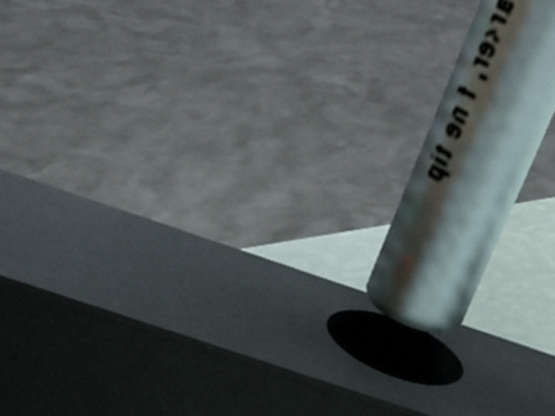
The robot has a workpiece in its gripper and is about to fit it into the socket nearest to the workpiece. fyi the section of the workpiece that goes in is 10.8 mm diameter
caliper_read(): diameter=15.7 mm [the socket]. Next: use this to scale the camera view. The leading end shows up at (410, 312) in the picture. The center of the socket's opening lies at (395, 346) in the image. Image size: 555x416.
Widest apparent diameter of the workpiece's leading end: 103 px
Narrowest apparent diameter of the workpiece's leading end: 32 px
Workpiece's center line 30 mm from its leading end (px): (524, 38)
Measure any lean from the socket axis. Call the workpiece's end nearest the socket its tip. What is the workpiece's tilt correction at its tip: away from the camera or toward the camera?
The tip needs 3° away from the camera.
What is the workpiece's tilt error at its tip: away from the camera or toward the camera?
The tip is off by 3° toward the camera.
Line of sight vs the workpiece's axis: 72 degrees
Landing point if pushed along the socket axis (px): (395, 349)
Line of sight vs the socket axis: 68 degrees
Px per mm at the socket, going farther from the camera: 3.6
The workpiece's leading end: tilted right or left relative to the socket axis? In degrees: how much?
0 degrees
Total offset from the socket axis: 0.7 mm
